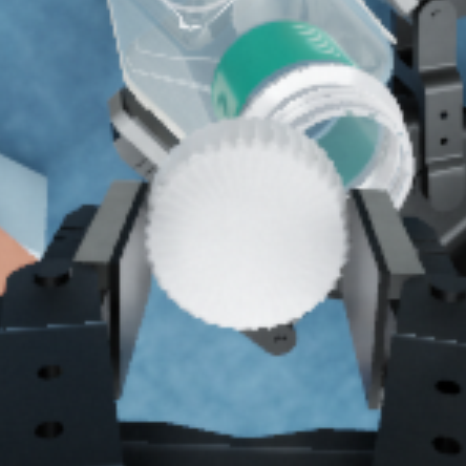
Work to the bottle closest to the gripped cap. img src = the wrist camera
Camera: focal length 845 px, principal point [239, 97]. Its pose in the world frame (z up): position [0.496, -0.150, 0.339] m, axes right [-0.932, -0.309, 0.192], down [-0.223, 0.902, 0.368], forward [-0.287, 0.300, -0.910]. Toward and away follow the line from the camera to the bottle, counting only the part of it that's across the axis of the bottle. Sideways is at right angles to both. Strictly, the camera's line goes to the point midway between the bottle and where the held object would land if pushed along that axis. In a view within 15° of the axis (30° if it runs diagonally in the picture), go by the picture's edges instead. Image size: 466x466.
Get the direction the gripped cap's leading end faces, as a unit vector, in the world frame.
[-0.23, 0.04, -0.97]
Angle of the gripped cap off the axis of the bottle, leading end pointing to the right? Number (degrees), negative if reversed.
8
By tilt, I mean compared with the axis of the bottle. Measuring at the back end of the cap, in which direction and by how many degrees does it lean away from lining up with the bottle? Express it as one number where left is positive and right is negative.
+8°
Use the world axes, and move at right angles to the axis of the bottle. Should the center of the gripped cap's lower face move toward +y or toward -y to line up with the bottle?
-y
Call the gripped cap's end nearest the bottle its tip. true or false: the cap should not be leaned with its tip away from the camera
true
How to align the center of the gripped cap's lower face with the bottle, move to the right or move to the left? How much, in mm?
18.7 mm right
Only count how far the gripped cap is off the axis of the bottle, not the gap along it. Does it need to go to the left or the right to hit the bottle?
right
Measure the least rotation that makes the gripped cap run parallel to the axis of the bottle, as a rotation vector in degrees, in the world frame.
[-2, -13, 0]
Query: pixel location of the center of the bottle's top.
[341, 178]
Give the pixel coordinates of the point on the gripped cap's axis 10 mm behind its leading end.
[246, 230]
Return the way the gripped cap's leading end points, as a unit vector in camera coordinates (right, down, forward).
[0.02, -0.27, 0.96]
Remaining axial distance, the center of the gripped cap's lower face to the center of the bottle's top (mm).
6.0 mm
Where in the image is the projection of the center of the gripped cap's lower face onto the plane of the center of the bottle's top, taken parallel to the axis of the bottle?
[241, 193]
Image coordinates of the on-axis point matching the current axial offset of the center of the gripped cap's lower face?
[350, 192]
